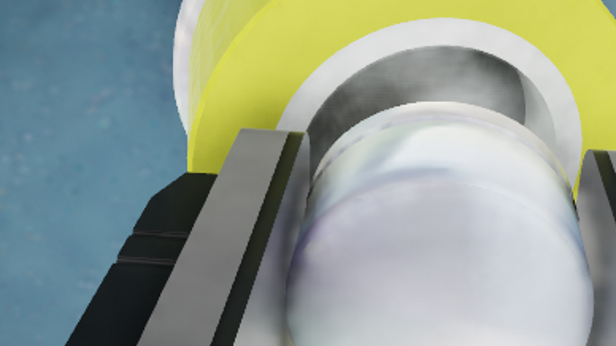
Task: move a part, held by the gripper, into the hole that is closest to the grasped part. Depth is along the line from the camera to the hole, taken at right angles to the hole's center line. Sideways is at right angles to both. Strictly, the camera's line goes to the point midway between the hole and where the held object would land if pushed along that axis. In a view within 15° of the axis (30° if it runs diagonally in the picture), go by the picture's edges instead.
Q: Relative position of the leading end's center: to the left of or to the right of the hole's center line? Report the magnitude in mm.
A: 1.4 mm left
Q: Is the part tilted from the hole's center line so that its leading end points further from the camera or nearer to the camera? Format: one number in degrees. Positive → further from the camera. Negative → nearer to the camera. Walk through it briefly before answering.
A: Leading end at (441, 213)
10 mm back along its center line: (439, 263)
If it were straight, that would be at (464, 262)
The difference has a component of 9.0 px nearer to the camera
At about 7.71 px/mm, that's 9.0 / 7.71 = 1.2 mm
Its rear end leans asin(1.2 / 10) = 7° that way, so its leading end points further from the camera
Answer: 7
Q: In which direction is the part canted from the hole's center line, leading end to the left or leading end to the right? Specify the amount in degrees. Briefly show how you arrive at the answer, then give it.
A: Leading end at (441, 213)
10 mm back along its center line: (439, 263)
If it were straight, that would be at (464, 262)
The difference has a component of 22.5 px to the left
At about 9.56 px/mm, that's 22.5 / 9.56 = 2.4 mm
Its rear end leans asin(2.4 / 10) = 14° that way, so its leading end points to the right
Answer: 14 degrees right
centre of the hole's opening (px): (431, 166)
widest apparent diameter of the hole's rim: 266 px
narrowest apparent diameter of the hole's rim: 224 px
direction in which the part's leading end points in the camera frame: [0.02, -0.36, 0.93]
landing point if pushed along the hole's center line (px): (429, 188)
